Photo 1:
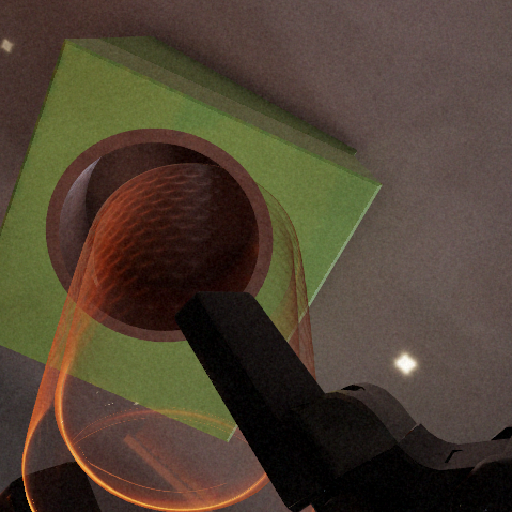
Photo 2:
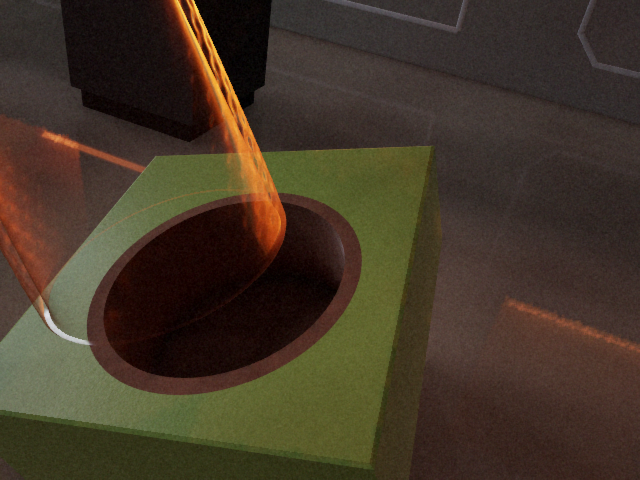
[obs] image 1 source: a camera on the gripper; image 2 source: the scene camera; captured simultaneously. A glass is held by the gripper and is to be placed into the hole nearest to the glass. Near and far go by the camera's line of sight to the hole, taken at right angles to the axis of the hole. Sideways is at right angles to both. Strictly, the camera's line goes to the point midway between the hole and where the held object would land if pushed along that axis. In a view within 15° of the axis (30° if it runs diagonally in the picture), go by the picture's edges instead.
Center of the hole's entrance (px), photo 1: [157, 242]
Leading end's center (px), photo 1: [192, 262]
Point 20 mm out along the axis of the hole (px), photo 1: [149, 264]
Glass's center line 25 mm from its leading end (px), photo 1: [188, 302]
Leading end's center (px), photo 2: [166, 254]
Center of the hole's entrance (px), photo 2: [223, 275]
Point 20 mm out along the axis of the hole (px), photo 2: [203, 226]
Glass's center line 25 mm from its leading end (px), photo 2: [132, 185]
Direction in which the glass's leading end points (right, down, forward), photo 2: [0.24, 0.80, 0.55]
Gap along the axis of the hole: 11.6 mm
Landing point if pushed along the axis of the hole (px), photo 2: [179, 281]
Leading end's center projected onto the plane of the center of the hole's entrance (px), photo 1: [194, 250]
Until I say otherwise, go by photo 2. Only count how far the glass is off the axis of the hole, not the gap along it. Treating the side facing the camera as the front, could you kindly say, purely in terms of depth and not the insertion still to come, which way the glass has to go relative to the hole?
Toward the front
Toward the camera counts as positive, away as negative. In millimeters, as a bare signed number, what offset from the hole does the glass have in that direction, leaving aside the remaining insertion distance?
-6.6
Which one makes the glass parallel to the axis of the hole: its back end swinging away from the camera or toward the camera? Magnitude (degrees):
6° toward
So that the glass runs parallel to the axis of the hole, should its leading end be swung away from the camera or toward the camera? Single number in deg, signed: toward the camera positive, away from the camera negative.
-6
